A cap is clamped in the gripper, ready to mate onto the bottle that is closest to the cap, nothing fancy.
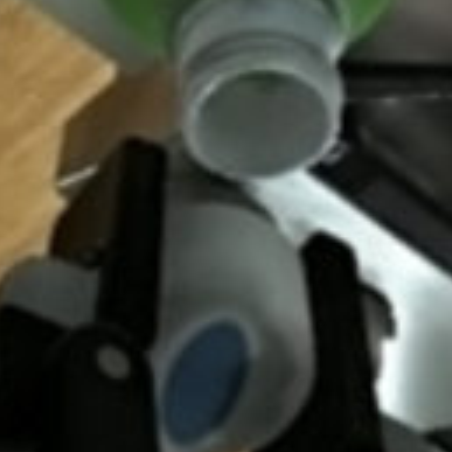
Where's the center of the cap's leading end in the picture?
(200, 290)
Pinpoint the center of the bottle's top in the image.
(261, 124)
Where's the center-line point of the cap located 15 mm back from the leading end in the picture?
(203, 372)
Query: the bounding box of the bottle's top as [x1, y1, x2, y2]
[180, 60, 339, 182]
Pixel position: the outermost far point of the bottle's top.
(261, 183)
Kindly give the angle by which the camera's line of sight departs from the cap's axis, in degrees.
42°
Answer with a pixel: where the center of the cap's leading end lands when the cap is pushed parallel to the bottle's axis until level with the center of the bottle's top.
(202, 156)
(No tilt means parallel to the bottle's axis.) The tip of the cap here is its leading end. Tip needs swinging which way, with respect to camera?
Toward the camera.
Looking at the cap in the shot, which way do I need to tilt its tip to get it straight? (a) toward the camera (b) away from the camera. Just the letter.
a
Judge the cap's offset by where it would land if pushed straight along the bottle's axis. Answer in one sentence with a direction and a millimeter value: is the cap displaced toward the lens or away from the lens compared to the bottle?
It is displaced 6 mm away from the lens.
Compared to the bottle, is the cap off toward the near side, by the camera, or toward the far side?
Toward the far side, 6 mm.
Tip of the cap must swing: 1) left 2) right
2
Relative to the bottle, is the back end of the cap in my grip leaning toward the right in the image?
Yes
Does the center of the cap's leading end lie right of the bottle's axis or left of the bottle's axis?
left
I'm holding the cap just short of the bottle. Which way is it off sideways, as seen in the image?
Left.
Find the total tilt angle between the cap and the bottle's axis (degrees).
8°
